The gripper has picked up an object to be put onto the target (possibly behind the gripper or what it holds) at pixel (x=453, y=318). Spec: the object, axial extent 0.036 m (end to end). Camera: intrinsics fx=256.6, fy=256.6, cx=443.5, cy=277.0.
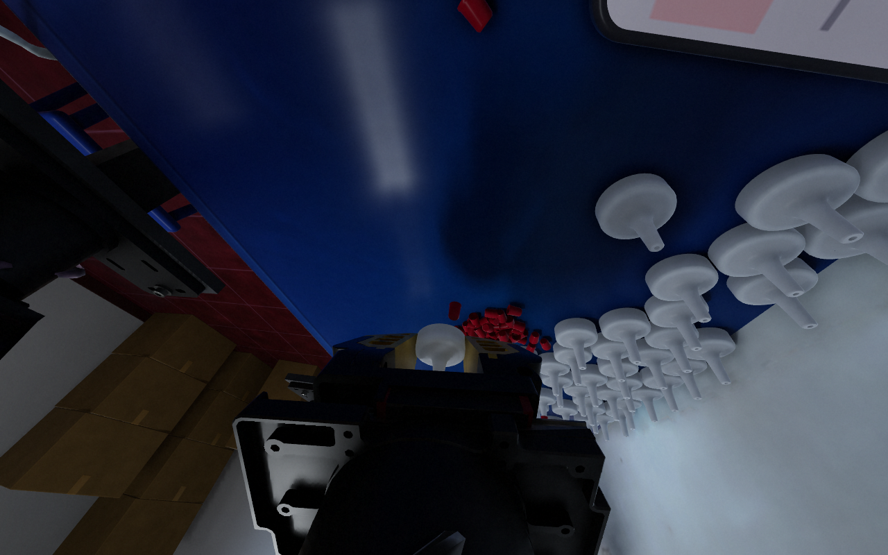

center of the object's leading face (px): (441, 339)
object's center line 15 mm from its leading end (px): (439, 359)
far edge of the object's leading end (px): (439, 353)
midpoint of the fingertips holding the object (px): (440, 343)
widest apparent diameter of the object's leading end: 49 px
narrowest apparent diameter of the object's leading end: 30 px
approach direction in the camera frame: [0.16, -0.73, 0.66]
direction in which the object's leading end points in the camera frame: [0.06, -0.65, 0.76]
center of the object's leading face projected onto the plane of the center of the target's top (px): (444, 324)
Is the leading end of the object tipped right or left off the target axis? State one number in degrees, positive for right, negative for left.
-4.9
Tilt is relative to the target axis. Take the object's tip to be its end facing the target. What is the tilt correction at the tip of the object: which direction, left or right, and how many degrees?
Right, 4.9°
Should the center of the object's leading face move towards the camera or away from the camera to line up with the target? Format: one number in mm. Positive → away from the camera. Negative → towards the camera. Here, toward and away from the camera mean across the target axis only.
-9.6
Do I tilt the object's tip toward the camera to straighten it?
Yes.
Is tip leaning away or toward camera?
away
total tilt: 9.4°
